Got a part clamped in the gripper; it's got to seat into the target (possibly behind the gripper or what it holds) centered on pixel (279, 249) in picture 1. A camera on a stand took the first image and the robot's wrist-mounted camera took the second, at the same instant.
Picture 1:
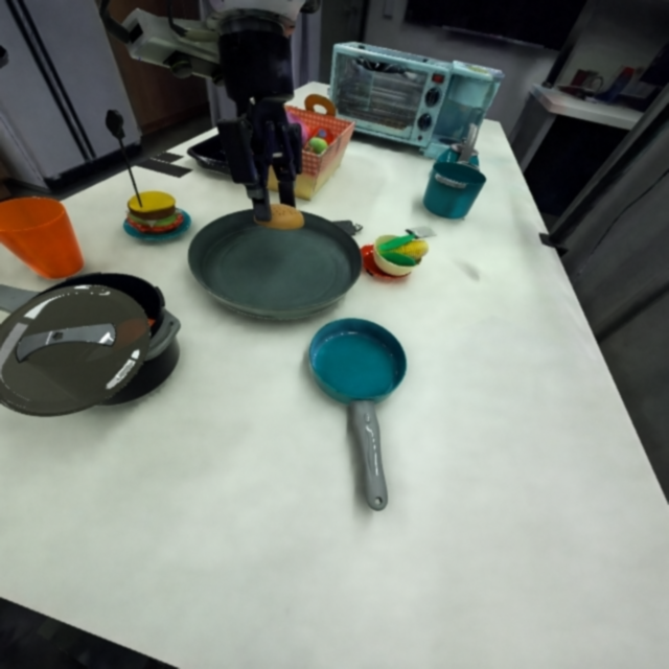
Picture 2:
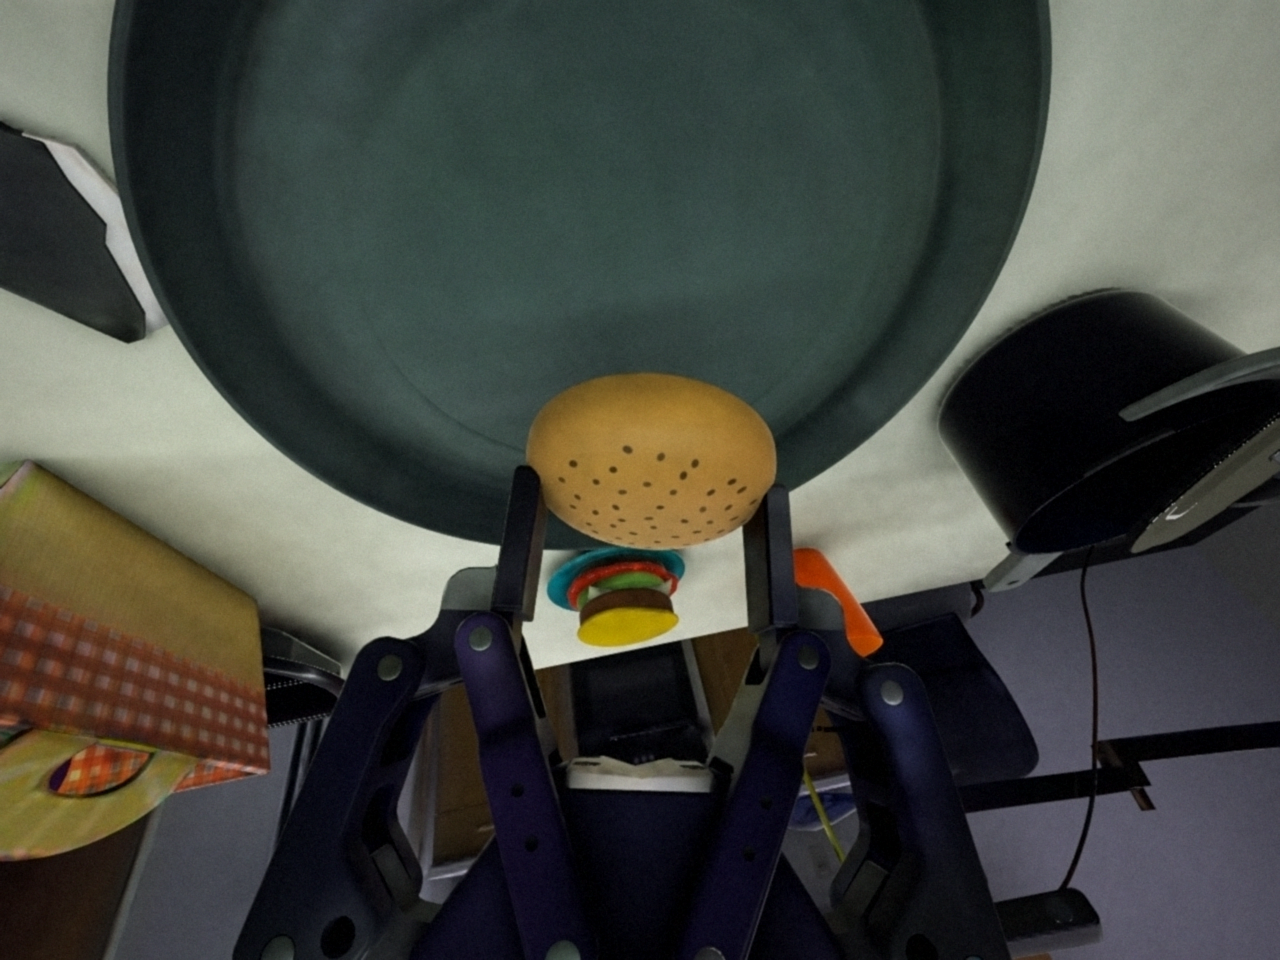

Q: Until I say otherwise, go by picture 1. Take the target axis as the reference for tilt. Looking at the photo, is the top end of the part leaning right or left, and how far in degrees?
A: Right, 4°
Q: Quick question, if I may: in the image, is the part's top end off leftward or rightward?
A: It is off 4° rightward.
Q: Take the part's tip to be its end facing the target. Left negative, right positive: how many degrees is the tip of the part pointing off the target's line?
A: -4°
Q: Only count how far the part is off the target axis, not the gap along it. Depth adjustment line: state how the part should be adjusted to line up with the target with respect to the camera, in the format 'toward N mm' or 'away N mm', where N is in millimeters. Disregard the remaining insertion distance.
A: toward 2 mm
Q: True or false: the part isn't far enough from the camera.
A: False
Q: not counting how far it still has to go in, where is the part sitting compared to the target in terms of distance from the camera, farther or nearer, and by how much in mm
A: farther, 2 mm
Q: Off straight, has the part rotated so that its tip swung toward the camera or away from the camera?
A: Toward the camera
